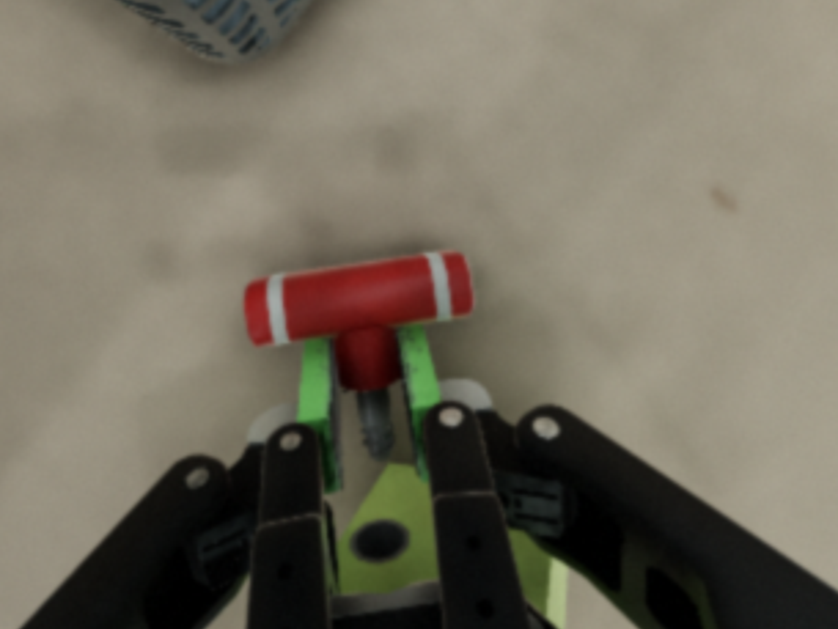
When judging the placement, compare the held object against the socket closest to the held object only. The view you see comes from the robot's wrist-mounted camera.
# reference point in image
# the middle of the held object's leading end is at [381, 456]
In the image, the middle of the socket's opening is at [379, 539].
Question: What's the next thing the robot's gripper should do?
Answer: Shift the held object 3.0 mm left and 9.7 mm towards the camera. Then push it straight in.
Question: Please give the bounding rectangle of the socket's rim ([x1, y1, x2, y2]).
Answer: [355, 522, 404, 558]
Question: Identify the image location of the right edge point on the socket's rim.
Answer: [404, 536]
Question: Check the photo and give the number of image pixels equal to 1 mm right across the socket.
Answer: 3.7
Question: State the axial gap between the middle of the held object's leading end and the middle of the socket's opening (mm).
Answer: 16.7 mm
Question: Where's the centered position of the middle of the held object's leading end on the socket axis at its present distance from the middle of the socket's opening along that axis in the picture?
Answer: [372, 478]
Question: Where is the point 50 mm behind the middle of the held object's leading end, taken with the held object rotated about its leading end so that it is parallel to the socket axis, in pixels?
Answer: [360, 286]
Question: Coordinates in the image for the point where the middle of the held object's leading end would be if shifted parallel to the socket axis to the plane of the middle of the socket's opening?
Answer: [387, 514]
